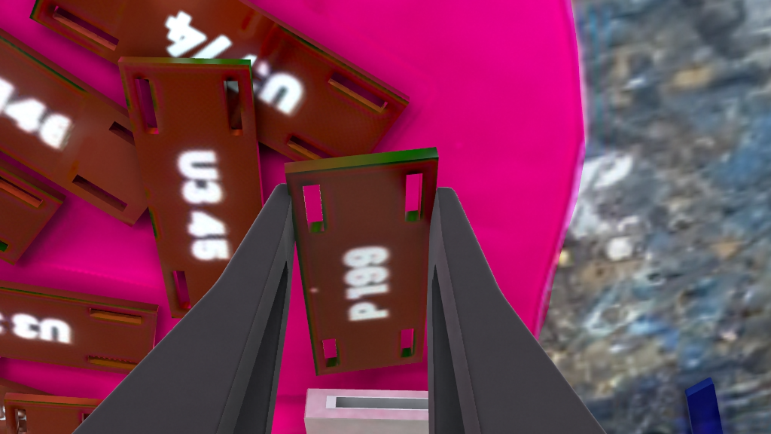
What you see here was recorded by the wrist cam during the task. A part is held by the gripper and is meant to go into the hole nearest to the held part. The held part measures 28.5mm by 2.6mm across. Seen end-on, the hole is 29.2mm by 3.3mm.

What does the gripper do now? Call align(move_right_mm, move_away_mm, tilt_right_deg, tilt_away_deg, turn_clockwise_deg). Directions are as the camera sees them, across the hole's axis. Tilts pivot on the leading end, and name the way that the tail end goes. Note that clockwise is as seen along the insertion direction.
align(4.8, -1.7, 0, 4, 10)
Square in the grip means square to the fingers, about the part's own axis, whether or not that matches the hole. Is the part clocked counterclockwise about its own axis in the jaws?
Yes
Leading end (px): (368, 364)
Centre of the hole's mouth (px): (387, 403)
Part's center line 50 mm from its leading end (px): (365, 254)
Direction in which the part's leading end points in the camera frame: [0.00, 0.62, 0.78]
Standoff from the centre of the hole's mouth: 18 mm
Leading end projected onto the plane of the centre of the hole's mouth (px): (370, 398)
